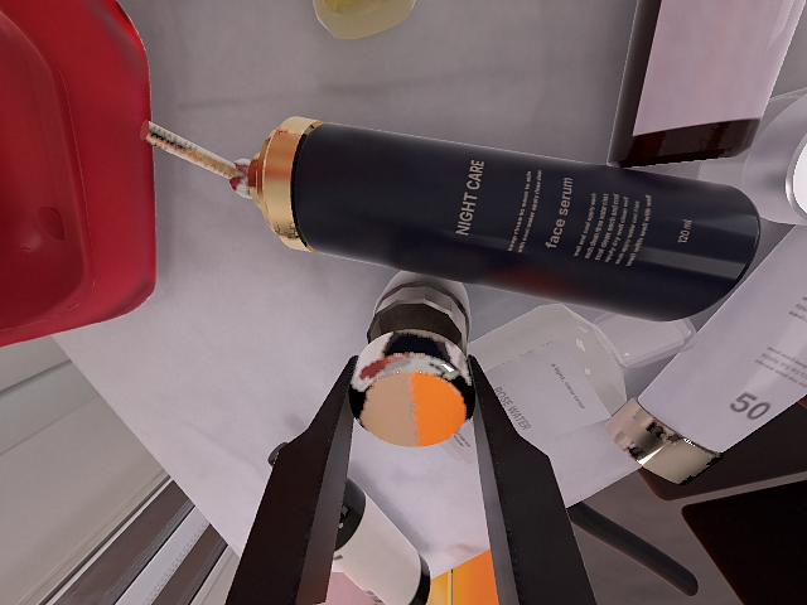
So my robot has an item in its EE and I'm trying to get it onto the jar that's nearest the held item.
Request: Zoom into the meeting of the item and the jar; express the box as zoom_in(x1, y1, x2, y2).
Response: zoom_in(240, 230, 480, 470)
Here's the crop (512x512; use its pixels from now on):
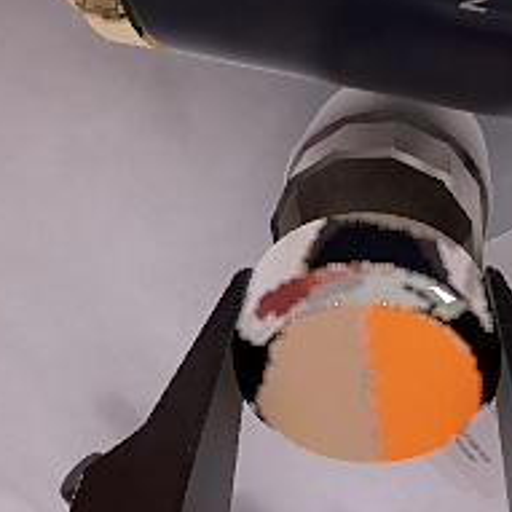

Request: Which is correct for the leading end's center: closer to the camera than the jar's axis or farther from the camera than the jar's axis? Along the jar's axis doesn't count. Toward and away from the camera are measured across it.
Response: Farther

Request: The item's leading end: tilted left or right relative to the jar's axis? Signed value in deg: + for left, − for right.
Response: 8

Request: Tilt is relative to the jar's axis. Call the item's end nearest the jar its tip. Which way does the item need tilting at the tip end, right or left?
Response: Right

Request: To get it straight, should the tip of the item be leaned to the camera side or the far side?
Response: Lean it 3° to the far side.

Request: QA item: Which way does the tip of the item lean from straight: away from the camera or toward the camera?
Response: The tip leans 3° toward the camera.

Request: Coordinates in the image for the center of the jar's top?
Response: (374, 246)

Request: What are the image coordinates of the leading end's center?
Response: (366, 313)

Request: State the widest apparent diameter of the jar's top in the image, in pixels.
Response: 216

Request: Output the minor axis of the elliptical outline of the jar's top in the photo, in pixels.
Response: 180

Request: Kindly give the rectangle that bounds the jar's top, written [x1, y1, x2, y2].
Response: [272, 148, 483, 331]

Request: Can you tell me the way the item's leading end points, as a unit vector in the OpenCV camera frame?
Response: [0.05, -0.47, 0.88]

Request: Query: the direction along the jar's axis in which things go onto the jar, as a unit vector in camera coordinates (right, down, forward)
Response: [0.17, -0.40, 0.90]

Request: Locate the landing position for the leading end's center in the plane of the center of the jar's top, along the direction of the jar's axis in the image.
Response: (371, 294)
